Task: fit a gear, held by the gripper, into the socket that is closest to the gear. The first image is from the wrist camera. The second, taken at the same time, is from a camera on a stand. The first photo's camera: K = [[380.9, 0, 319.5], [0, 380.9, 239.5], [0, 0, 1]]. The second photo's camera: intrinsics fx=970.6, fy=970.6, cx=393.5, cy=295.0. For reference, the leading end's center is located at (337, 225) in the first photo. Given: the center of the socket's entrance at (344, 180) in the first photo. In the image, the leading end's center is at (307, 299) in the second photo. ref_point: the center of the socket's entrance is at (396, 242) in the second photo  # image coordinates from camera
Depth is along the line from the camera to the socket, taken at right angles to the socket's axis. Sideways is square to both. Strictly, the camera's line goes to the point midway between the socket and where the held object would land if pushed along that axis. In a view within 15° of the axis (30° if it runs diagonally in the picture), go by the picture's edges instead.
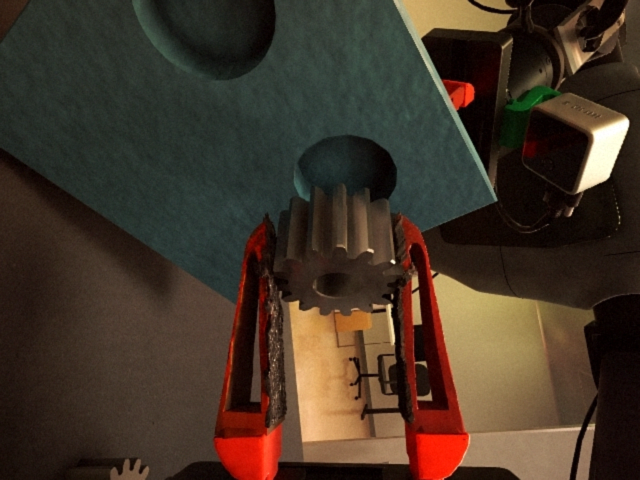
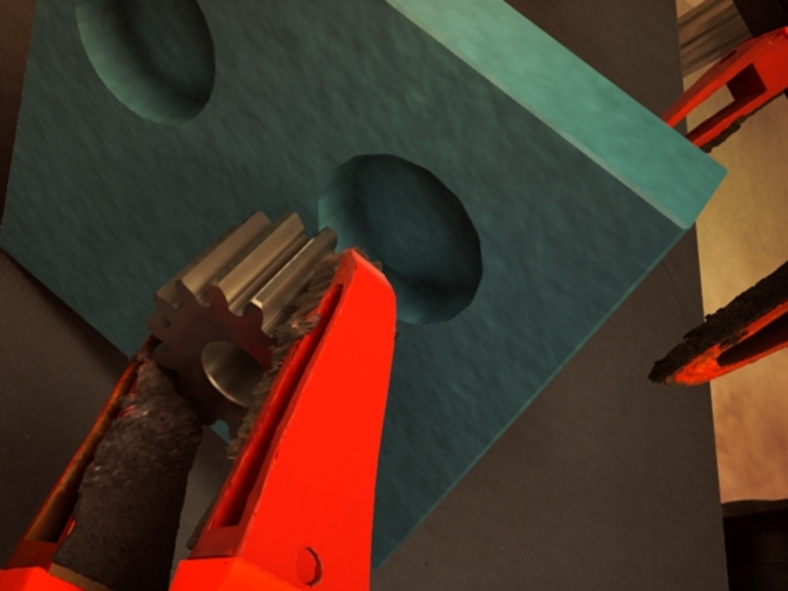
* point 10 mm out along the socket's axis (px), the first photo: (344, 195)
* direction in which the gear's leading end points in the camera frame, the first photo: [0.03, -0.78, 0.62]
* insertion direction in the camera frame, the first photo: [0.05, -0.73, 0.68]
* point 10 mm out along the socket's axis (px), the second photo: (373, 263)
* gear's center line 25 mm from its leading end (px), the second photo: (237, 374)
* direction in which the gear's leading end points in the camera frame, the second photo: [0.46, -0.56, 0.69]
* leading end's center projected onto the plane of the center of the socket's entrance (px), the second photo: (383, 234)
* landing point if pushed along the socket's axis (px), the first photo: (338, 175)
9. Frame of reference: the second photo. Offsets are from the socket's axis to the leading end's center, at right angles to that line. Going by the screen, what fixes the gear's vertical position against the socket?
Bring it lower
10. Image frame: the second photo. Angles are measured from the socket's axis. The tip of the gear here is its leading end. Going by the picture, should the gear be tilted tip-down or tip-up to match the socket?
tip-down
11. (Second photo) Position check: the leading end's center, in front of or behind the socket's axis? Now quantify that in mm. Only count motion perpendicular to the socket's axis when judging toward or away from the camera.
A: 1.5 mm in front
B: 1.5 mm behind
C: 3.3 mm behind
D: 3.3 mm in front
B
